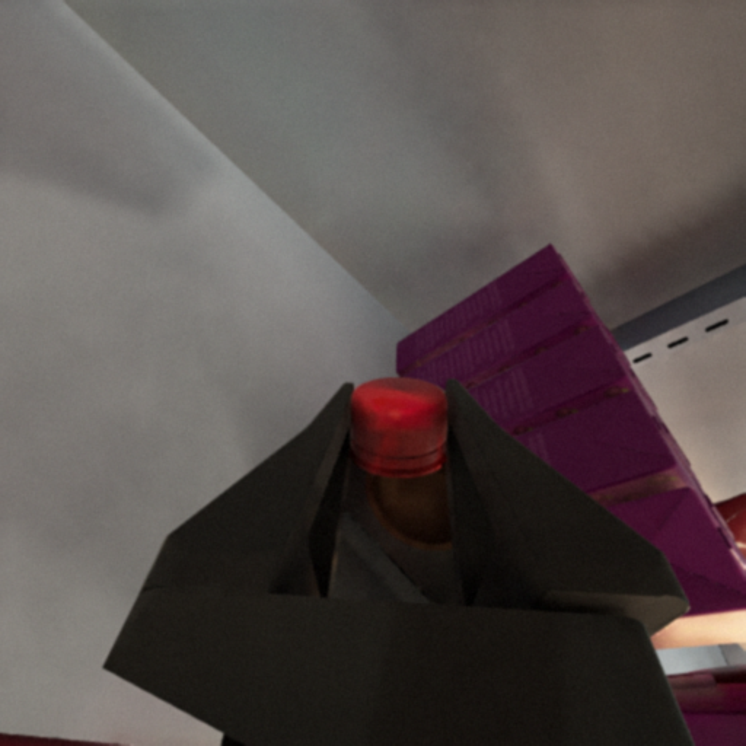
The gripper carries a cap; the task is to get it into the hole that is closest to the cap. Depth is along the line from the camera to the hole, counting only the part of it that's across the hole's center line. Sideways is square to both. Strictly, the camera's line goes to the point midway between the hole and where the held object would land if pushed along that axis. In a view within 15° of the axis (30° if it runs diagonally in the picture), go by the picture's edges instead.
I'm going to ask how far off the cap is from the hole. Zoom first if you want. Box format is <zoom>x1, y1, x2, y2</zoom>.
<zoom>170, 300, 480, 610</zoom>
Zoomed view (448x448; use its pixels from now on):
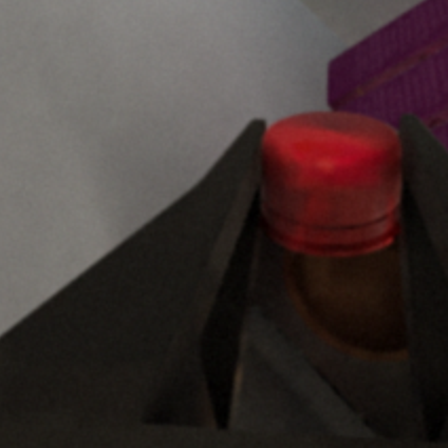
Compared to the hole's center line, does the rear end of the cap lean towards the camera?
no
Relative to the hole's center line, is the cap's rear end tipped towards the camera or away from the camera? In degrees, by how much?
20 deg away
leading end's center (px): (330,217)
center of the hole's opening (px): (369,272)
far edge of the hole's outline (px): (393,216)
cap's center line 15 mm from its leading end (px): (331,156)
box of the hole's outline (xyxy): [291, 207, 445, 351]
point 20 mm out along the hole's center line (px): (394,227)
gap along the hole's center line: 17.2 mm
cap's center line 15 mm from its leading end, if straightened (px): (346,176)
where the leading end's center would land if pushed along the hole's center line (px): (314,256)
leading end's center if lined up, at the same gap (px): (390,234)
